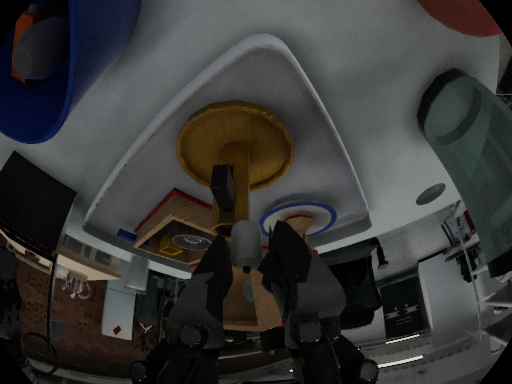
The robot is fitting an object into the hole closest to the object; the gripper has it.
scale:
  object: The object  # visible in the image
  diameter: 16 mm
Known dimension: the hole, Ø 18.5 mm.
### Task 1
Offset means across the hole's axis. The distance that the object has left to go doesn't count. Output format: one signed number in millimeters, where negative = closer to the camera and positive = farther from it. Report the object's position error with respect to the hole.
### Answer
-11
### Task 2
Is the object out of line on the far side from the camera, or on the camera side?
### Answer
On the camera side, 11 mm.
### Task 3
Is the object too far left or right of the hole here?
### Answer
right
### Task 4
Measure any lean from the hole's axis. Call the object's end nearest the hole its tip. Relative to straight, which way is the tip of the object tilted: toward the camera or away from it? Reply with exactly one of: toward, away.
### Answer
away
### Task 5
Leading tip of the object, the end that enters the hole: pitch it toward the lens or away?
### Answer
Toward the lens
